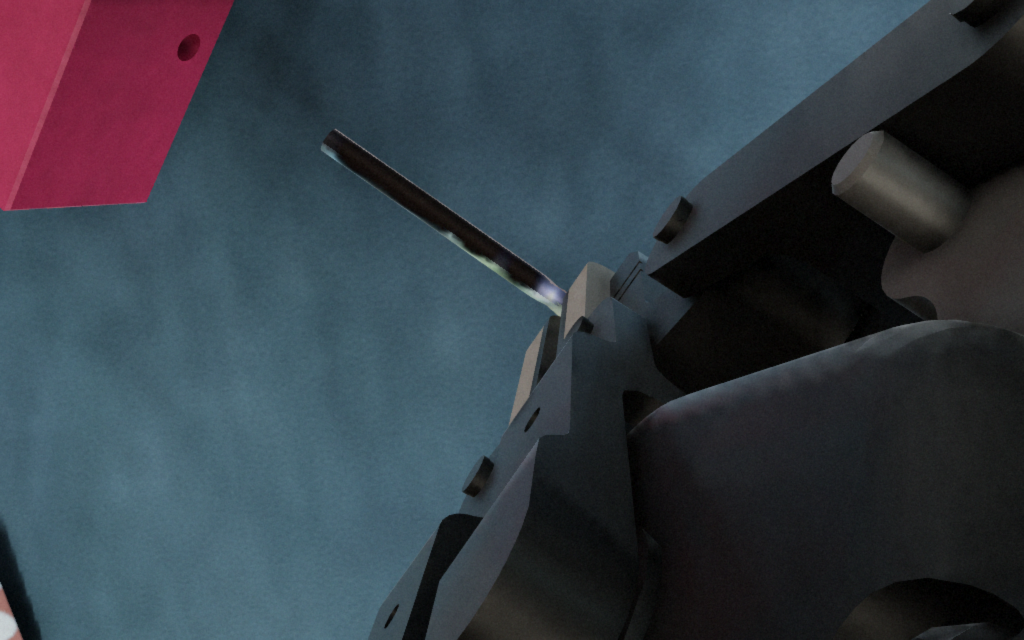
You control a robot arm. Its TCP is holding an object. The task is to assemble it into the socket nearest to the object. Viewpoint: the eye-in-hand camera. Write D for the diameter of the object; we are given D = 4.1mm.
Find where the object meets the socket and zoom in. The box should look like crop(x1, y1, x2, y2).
crop(20, 0, 490, 470)
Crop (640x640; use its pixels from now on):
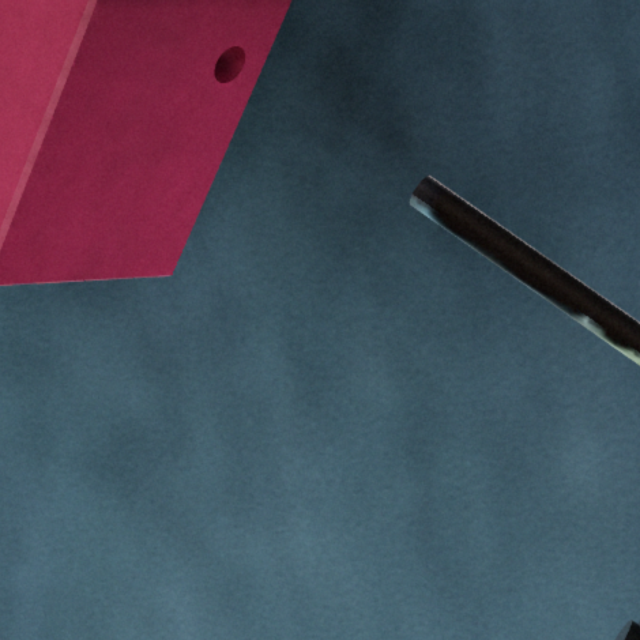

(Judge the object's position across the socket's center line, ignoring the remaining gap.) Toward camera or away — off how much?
3.3 mm away from the camera.

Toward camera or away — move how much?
3.3 mm toward the camera.

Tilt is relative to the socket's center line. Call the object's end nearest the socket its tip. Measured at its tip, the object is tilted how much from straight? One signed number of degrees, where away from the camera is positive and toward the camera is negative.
-11°

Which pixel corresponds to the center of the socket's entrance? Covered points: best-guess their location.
[230, 64]

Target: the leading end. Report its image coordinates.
[420, 190]

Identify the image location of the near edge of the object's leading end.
[416, 187]

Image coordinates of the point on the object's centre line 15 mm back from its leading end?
[526, 264]

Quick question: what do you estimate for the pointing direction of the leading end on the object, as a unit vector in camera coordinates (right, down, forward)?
[-0.82, -0.57, 0.04]

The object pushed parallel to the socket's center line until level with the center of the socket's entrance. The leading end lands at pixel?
[247, 69]

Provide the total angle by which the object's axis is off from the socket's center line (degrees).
11
